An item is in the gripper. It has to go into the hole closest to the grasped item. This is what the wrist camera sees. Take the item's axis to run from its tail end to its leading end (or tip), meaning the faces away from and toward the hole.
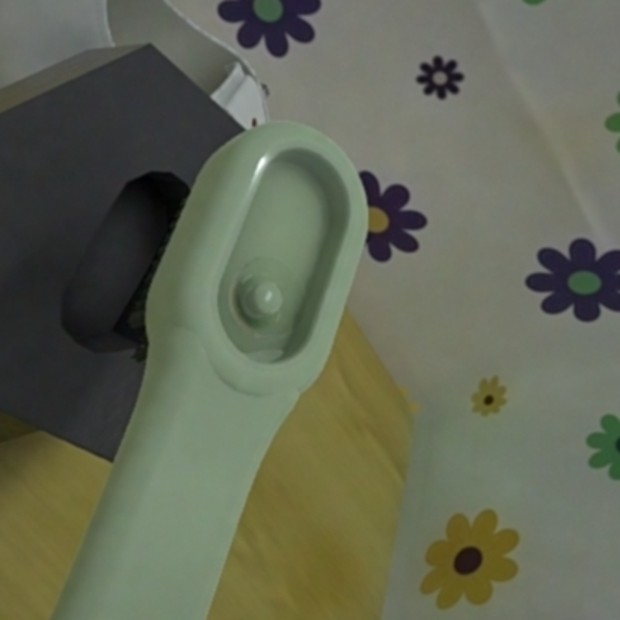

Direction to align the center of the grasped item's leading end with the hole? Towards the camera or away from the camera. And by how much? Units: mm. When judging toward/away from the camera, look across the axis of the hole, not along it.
2.9 mm away
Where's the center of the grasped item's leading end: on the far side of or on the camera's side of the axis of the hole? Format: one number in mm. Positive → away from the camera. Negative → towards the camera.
-2.9
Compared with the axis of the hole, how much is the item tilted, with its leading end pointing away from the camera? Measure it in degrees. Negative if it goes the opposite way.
11
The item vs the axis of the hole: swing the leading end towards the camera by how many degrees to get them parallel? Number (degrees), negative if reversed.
11
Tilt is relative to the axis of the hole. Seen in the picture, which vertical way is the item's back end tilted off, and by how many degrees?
Up, 19°
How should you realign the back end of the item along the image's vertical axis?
Tilt it down
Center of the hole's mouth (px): (135, 263)
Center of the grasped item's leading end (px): (199, 286)
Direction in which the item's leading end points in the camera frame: [-0.53, 0.19, 0.83]
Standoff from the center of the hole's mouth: 39.7 mm
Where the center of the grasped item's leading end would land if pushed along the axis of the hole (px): (126, 262)
